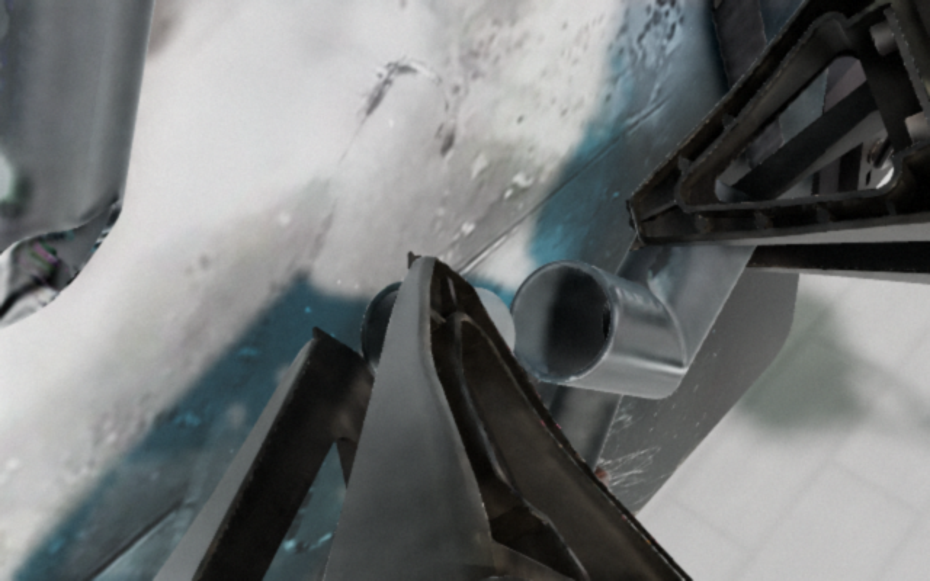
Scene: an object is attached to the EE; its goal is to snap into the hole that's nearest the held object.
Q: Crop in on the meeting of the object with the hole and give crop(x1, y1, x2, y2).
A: crop(380, 220, 690, 530)
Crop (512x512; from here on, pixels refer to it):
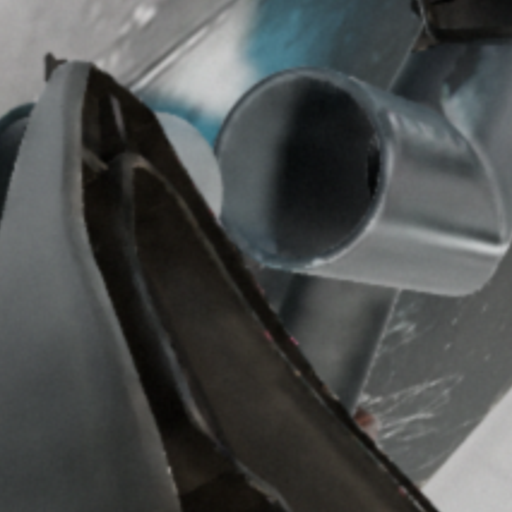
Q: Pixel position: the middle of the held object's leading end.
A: (152, 193)
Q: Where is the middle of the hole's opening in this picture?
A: (296, 167)
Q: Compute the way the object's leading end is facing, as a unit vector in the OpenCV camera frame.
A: [0.50, 0.04, 0.86]
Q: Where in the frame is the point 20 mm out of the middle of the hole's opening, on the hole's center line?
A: (217, 144)
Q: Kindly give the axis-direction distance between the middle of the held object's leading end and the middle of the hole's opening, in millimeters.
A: 31.1
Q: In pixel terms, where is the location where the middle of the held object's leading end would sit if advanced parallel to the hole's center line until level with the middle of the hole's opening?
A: (284, 222)
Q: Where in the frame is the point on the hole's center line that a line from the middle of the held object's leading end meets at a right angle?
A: (166, 130)
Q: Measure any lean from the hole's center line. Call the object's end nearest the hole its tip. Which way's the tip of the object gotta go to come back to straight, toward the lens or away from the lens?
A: Toward
